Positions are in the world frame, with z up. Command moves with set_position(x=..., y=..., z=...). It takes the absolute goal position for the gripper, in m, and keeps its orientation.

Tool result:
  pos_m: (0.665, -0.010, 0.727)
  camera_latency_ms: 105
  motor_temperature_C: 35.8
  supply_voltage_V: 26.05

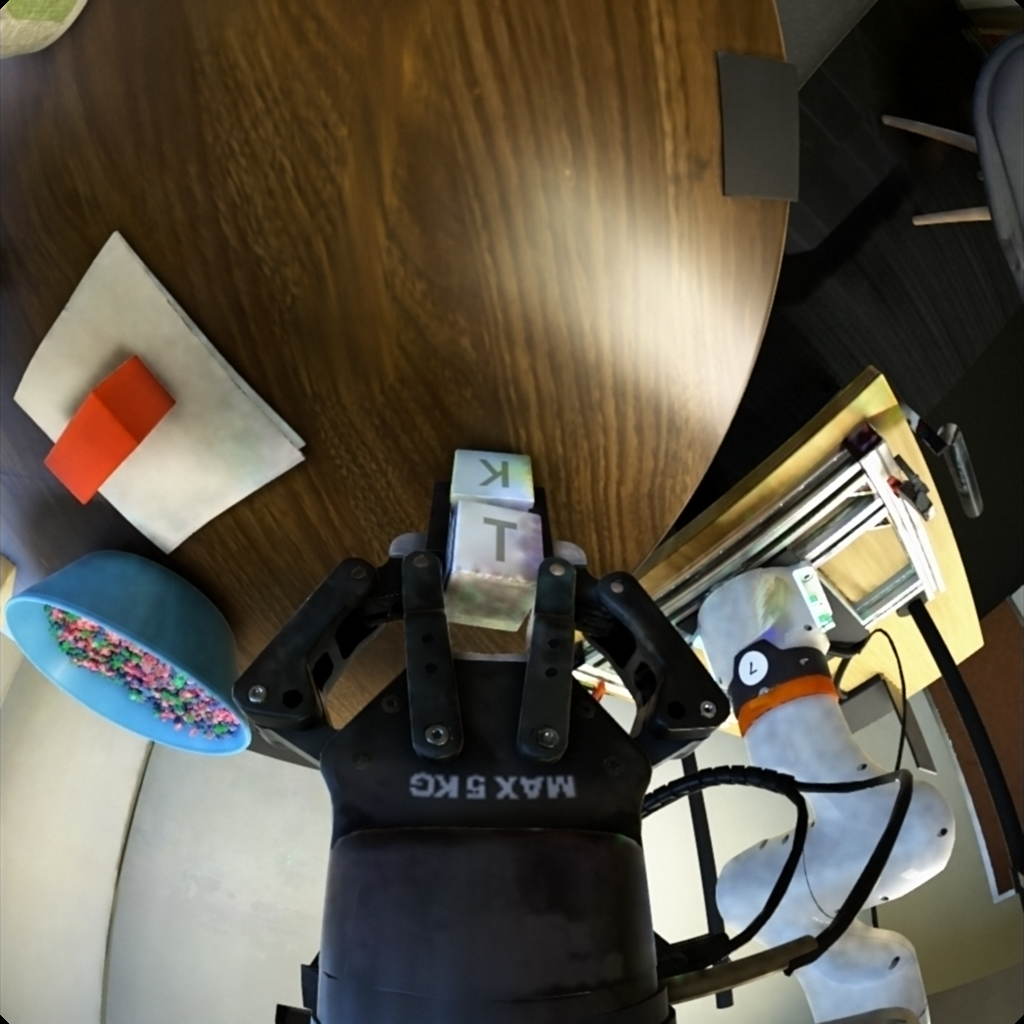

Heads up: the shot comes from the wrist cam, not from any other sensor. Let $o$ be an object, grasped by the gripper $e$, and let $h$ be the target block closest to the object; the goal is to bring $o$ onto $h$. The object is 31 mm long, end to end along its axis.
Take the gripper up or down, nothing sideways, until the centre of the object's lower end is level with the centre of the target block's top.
set_position(x=0.665, y=-0.010, z=0.724)
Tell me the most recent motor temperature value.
35.8 C
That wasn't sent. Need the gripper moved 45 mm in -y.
set_position(x=0.665, y=-0.055, z=0.727)
